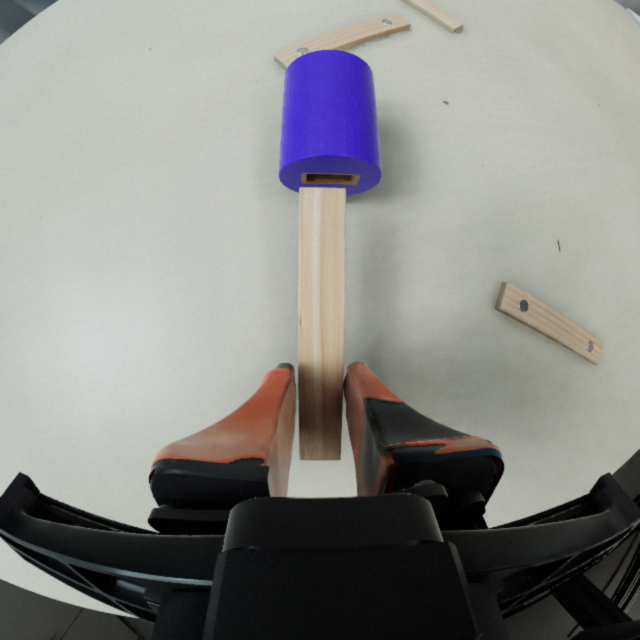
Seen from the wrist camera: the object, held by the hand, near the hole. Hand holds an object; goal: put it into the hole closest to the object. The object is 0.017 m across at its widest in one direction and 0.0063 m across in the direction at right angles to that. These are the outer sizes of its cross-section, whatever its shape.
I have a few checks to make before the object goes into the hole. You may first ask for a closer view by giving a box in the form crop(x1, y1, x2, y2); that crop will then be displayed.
crop(140, 90, 430, 380)
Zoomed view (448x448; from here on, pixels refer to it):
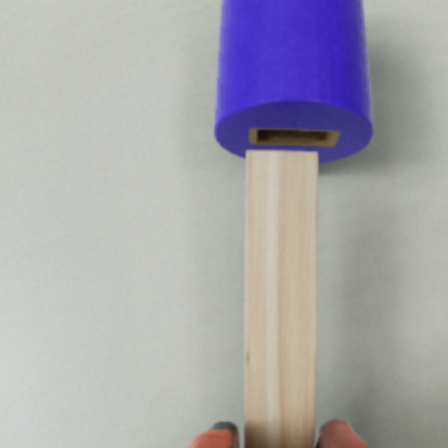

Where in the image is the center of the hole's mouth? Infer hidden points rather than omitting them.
[293, 137]

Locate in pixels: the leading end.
[282, 153]

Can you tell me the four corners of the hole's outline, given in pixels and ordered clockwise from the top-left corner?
[257, 129], [332, 132], [327, 145], [256, 143]

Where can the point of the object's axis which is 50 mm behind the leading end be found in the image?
[280, 358]

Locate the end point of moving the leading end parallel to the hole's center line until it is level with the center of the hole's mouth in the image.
[282, 120]

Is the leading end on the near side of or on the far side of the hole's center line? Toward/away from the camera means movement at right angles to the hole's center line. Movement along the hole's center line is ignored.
Near side

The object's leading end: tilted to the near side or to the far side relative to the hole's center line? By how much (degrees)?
Near side, 6°

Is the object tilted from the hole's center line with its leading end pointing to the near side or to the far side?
Near side
